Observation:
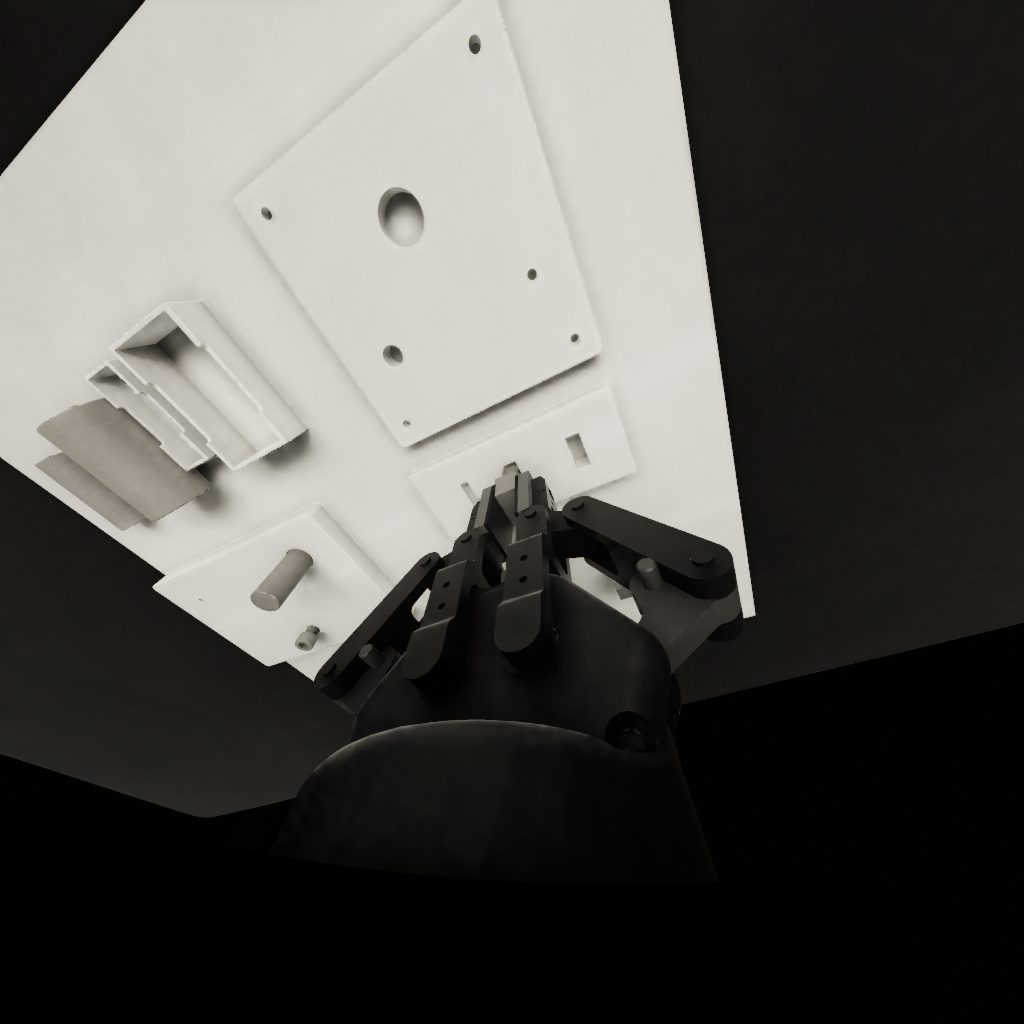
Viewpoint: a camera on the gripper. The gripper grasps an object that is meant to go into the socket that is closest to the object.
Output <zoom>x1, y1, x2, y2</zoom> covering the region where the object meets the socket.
<zoom>470, 430, 570, 530</zoom>
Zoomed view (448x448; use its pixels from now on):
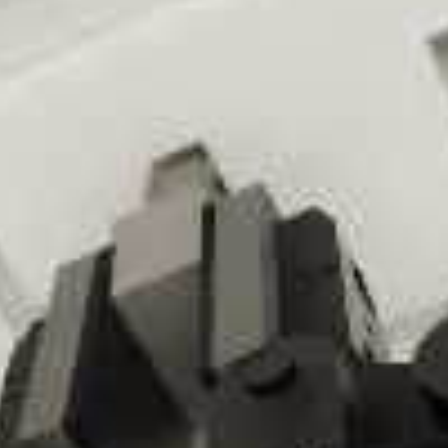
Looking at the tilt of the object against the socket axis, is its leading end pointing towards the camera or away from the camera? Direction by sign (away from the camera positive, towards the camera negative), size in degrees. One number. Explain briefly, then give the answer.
If it were straight, the object would be seen about 28° from end-on
It's seen about 32° from end-on
Its tail end leans 32 - 28 = 4° away from the camera, so its leading end points towards the camera
Final answer: -4
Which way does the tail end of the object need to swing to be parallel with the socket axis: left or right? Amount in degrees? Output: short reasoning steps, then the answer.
Leading end at (200, 221)
10 mm back along its center line: (200, 267)
If it were straight, that would be at (198, 262)
The difference has a component of 2.6 px right
At about 8.5 px/mm, that's 2.6 / 8.5 = 0.3 mm
Its tail end leans asin(0.3 / 10) = 2° that way, so its leading end points left
Final answer: 2 degrees left
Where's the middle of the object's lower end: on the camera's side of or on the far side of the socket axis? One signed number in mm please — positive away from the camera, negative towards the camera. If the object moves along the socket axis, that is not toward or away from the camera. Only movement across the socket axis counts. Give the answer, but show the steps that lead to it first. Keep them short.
Leading end at (200, 221), socket at (198, 218)
Gap along the axis ≈ 1.2 mm
Pushed straight in, it lands at (200, 217)
Its miss has a component of 1.7 px towards the camera
Scale that way ≈ 7.16 px/mm
Offset = 1.7 / 7.16 = 0.2 mm
Final answer: -0.2
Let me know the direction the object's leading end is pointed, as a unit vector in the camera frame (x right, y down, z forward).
[0.00, -0.61, 0.79]
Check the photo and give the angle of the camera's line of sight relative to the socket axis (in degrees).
28
